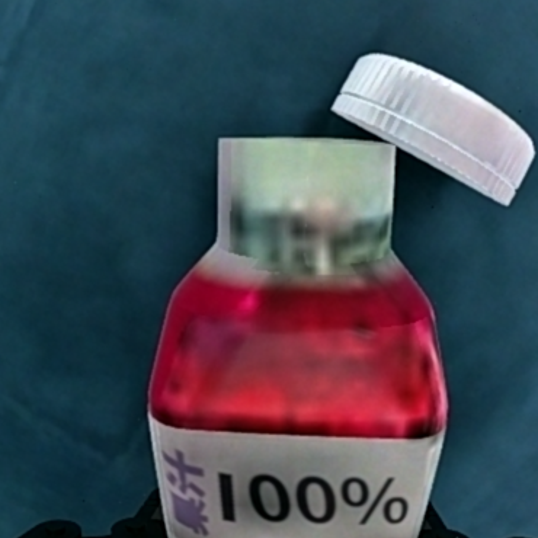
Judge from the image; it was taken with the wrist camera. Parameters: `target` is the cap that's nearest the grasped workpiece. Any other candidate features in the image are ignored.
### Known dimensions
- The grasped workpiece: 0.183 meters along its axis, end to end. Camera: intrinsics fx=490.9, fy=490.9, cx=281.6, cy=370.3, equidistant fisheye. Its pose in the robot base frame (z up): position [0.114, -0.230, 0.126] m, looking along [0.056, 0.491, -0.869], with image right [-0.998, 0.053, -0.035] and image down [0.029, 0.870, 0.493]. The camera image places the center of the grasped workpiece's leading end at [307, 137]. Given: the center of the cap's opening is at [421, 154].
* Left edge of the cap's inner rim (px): [341, 112]
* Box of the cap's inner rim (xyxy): [343, 112, 497, 199]
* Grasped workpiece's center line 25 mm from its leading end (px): [302, 260]
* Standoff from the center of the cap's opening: 8 mm
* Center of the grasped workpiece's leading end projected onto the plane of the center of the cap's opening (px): [324, 103]
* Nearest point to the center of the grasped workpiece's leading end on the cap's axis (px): [403, 186]

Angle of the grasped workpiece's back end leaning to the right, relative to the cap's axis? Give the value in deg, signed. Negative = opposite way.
24

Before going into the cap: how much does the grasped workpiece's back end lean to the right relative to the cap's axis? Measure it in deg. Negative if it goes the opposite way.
24

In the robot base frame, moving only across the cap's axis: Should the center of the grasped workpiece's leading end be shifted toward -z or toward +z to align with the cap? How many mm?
1 mm -z

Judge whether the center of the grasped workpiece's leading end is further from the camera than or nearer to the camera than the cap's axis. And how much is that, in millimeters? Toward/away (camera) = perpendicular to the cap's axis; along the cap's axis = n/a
Can't tell exactly from this view: probably between 10 mm nearer and 1 mm further. A closer look or another angle would help.

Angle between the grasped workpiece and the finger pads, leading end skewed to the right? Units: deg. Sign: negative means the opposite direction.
0

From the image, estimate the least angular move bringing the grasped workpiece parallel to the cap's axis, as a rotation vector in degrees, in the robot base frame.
[0, 0, -24]

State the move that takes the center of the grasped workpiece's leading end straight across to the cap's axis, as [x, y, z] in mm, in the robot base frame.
[-18.8, 10.1, -1.1]

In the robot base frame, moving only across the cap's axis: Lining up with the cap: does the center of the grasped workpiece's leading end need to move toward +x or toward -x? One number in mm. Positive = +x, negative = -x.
-19
